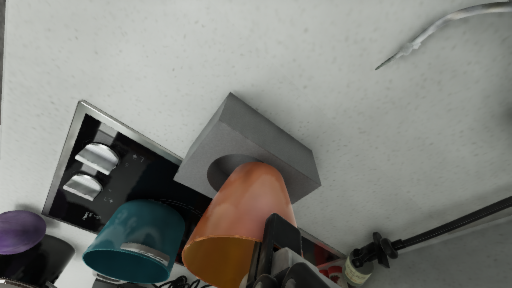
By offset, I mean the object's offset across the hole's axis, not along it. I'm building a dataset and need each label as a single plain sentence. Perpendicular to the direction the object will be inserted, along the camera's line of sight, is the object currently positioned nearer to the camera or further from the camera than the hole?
It is positioned nearer to the camera.
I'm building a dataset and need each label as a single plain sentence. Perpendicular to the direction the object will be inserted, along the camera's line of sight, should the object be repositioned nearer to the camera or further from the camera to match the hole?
It should be repositioned further from the camera.
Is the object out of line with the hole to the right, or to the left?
right
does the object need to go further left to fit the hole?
yes
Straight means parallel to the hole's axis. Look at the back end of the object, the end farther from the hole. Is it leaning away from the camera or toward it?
Toward it
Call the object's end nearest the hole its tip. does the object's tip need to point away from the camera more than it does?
no
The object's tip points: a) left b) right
b
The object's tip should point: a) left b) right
a
